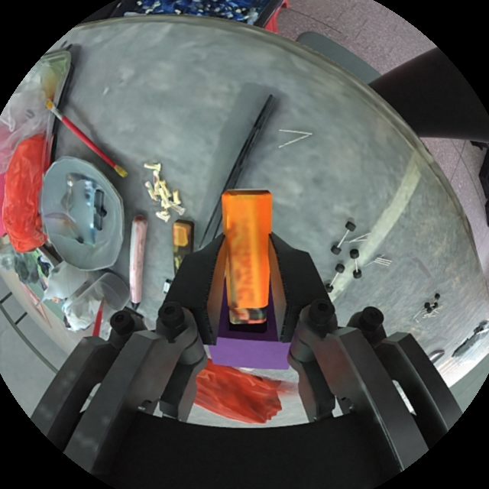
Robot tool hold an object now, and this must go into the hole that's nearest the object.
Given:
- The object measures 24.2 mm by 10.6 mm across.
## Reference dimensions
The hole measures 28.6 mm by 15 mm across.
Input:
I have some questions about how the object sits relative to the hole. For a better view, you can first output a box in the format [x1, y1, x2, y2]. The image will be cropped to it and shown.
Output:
[160, 170, 380, 390]
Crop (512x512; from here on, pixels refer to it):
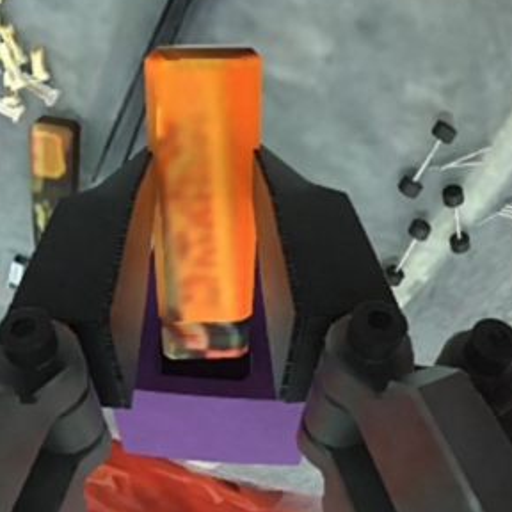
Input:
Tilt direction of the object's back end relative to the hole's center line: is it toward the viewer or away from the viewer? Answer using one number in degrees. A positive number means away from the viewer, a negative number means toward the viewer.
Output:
+6
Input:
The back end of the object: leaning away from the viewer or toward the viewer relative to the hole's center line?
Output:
away
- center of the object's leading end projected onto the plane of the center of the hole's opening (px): (205, 357)
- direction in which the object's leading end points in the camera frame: [0.01, 0.94, 0.35]
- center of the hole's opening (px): (202, 358)
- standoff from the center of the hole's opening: 3.2 mm
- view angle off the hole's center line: 40°
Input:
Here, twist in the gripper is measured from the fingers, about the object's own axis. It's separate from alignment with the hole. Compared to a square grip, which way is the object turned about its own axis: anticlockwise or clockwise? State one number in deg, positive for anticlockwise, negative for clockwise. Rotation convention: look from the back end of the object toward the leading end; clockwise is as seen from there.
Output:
+2
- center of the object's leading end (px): (205, 350)
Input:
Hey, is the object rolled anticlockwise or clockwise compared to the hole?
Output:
anticlockwise
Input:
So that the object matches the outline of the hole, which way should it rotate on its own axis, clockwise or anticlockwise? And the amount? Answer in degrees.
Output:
8° clockwise
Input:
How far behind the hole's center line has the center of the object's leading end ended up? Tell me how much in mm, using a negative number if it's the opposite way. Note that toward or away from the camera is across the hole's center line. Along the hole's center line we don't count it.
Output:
+0.4
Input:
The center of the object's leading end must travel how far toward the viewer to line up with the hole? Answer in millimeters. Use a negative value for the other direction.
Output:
+0.4
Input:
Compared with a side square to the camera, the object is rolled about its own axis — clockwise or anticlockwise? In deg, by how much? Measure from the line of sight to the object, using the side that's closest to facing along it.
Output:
2° anticlockwise
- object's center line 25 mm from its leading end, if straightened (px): (205, 284)
